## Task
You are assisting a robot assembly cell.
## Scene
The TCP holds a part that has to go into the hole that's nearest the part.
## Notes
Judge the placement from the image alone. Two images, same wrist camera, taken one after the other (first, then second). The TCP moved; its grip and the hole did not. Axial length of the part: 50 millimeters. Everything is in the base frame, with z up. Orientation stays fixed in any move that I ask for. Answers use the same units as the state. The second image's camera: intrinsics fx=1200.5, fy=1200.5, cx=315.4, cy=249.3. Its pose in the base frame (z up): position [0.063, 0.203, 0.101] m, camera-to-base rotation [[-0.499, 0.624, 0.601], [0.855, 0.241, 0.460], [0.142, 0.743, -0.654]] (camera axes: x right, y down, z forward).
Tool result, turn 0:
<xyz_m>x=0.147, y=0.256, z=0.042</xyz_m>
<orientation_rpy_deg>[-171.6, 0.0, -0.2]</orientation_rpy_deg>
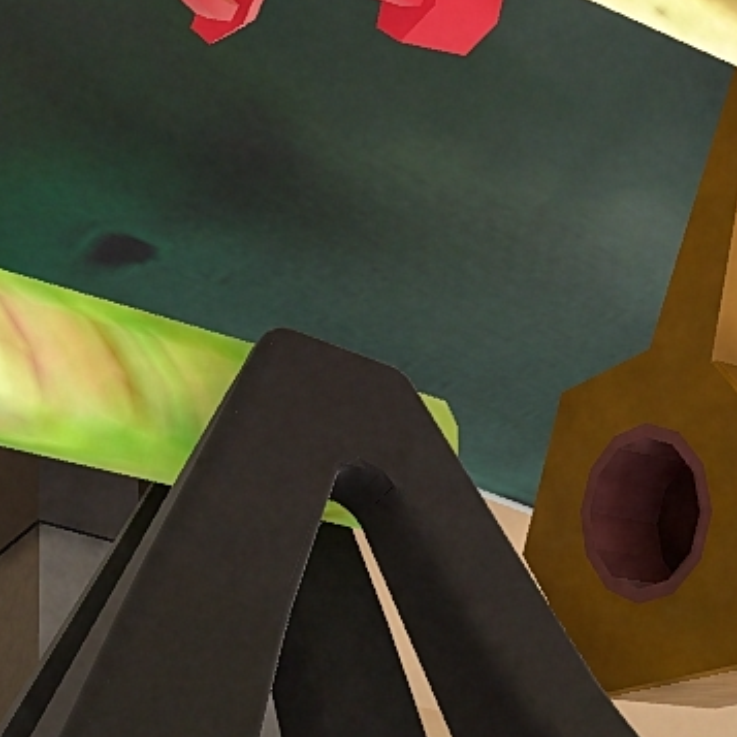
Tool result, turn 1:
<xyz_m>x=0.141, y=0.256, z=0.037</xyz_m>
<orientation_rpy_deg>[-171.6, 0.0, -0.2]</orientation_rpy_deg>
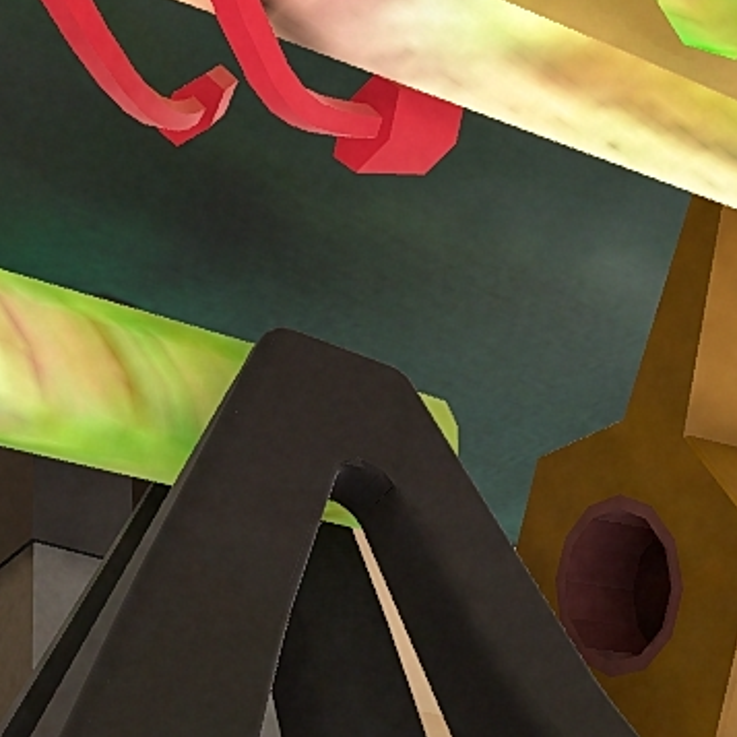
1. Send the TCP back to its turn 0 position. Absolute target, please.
x=0.147, y=0.256, z=0.042
